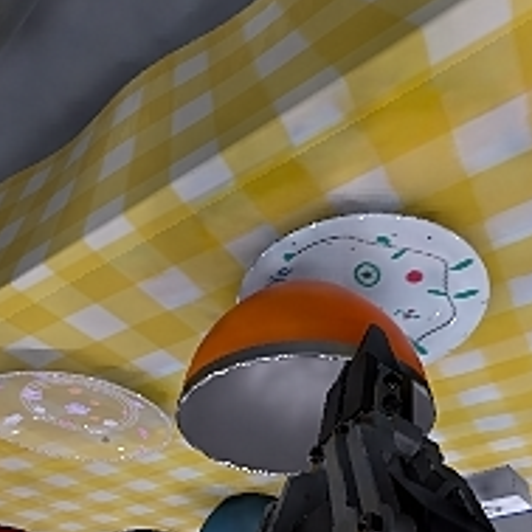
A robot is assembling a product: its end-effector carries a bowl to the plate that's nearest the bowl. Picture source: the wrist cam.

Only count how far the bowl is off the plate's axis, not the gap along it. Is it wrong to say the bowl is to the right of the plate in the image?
Yes

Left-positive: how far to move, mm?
-32.1 mm

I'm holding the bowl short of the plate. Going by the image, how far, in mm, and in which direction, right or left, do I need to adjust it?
32.1 mm, right
